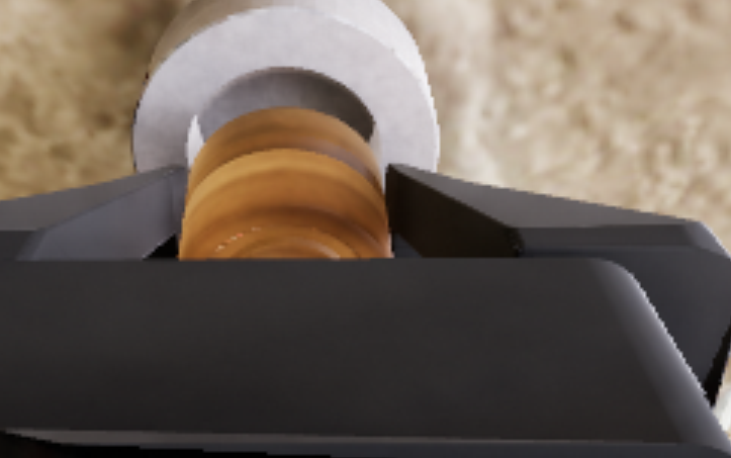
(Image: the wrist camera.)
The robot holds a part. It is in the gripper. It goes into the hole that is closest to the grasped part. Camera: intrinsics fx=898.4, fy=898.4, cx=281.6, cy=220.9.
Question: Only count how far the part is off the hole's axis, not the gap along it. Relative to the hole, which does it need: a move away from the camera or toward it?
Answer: toward
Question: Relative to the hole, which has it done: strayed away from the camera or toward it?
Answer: away
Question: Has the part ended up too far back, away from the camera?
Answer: Yes
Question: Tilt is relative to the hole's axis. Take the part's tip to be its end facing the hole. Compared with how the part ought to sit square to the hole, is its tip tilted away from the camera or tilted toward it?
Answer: Toward it
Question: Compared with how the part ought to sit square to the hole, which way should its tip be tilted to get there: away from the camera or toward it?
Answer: Away from the camera
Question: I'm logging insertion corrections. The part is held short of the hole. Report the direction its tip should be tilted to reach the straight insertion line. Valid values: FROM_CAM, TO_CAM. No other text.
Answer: FROM_CAM
